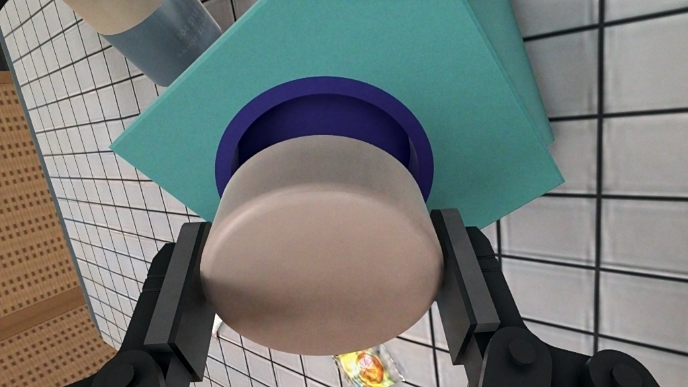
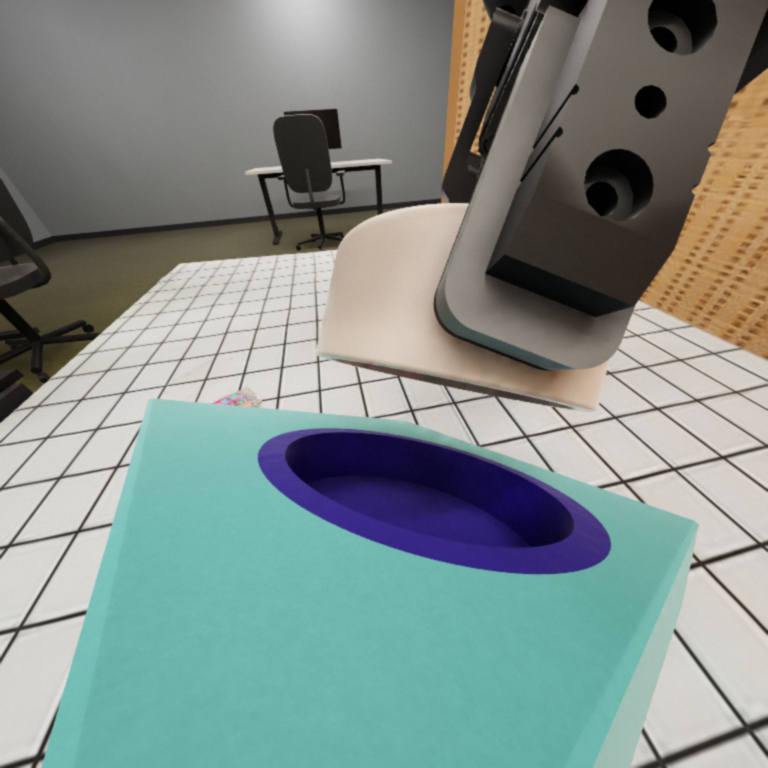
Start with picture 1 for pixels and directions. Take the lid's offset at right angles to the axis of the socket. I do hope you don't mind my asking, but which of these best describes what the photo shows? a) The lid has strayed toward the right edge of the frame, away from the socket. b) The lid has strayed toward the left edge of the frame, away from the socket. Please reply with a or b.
b

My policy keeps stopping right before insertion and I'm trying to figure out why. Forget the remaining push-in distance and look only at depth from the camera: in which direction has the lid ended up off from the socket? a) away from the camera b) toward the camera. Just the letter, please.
a

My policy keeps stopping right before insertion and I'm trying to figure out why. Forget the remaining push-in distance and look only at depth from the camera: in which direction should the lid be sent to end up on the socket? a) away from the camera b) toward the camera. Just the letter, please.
b
